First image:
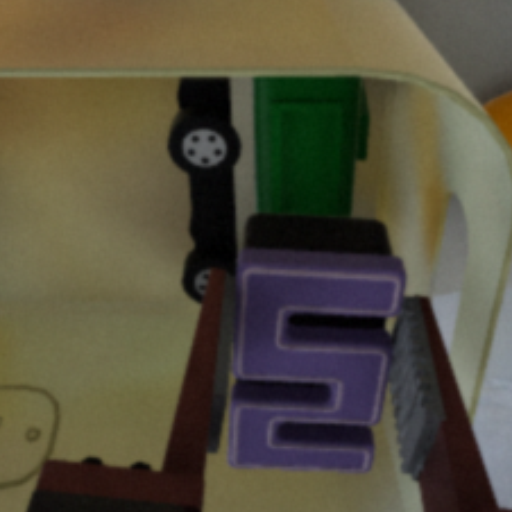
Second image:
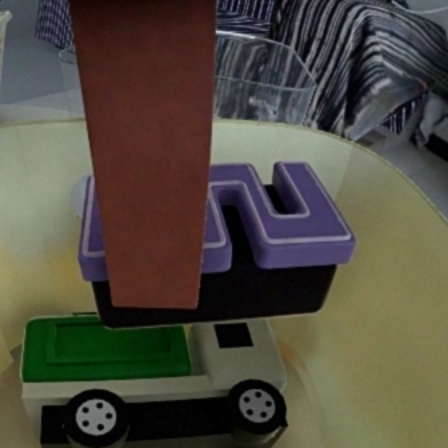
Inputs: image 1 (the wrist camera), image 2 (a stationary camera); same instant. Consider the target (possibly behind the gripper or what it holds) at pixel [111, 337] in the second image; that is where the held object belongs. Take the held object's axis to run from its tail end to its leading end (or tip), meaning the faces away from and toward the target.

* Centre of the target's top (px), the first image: (305, 171)
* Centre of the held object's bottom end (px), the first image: (306, 308)
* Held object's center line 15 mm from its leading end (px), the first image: (308, 342)
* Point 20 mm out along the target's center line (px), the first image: (307, 213)
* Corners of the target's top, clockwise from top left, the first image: (270, 101), (344, 101), (336, 232), (270, 233)
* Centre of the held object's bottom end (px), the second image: (207, 279)
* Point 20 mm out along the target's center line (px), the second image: (111, 297)
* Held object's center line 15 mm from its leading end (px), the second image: (208, 242)
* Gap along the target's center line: 26 mm
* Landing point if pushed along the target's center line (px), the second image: (194, 333)
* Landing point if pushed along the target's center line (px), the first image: (303, 249)

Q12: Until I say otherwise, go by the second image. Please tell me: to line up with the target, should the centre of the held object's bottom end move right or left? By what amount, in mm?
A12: Left, 28 mm

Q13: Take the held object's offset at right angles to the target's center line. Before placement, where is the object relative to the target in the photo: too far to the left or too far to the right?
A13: It's too far to the right.

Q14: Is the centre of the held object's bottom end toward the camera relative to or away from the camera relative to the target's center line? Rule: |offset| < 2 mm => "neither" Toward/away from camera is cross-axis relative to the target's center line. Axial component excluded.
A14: Away

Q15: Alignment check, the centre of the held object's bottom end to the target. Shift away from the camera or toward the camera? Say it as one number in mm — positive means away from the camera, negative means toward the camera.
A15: -6

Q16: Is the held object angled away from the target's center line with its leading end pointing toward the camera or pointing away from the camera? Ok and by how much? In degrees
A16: Away, 1°

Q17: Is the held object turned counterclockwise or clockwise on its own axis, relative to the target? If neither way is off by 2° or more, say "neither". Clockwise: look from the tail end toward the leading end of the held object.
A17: Clockwise

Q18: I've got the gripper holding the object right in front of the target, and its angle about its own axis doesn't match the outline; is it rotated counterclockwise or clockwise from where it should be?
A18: It's rotated 4° clockwise from where it should be.

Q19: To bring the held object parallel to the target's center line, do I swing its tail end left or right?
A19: Right

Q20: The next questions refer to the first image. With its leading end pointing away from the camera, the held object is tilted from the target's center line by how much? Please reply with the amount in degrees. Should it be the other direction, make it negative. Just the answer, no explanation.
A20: 7
